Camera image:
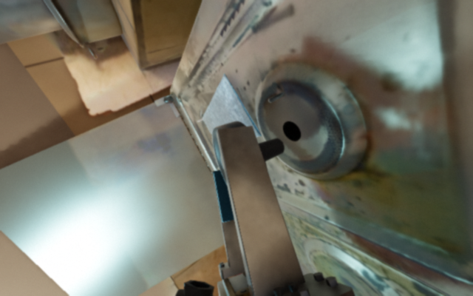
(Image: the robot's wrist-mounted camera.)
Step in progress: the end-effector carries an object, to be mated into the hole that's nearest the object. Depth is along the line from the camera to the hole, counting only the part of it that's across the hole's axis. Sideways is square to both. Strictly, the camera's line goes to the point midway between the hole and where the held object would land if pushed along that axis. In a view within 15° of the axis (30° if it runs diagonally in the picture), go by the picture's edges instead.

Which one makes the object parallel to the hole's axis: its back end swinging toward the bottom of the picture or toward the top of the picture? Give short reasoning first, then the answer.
Leading end at [279, 145]
10 mm back along its center line: [270, 149]
If it were straight, that would be at [271, 150]
The difference has a component of 2.2 px toward the top of the picture
At about 1.14 px/mm, that's 2.2 / 1.14 = 1.9 mm
Its back end leans asin(1.9 / 10) = 11° that way, so its leading end points toward the bottom of the picture
Answer: Down

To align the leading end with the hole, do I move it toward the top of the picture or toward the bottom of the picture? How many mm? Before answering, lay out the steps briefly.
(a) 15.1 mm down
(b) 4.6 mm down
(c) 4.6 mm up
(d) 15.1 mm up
Leading end at [279, 145], hole at [291, 131]
Gap along the axis ≈ 22.0 mm
Pushed straight in, it lands at [295, 134]
Its miss has a component of 4.8 px toward the bottom of the picture
Scale that way ≈ 1.05 px/mm
Offset = 4.8 / 1.05 = 4.6 mm
Answer: c

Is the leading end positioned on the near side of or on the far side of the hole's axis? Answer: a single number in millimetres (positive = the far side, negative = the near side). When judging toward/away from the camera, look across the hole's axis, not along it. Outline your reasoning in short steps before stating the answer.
Leading end at [279, 145], hole at [291, 131]
Gap along the axis ≈ 22.0 mm
Pushed straight in, it lands at [295, 134]
Its miss has a component of 1.2 px to the near side
Scale that way ≈ 0.72 px/mm
Offset = 1.2 / 0.72 = 1.7 mm
Answer: -1.7
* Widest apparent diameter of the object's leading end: 16 px
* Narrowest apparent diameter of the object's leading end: 9 px
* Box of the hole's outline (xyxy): [282, 121, 301, 141]
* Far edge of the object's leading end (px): [275, 148]
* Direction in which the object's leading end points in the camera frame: [0.89, -0.32, 0.33]
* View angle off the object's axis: 57°
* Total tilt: 11°
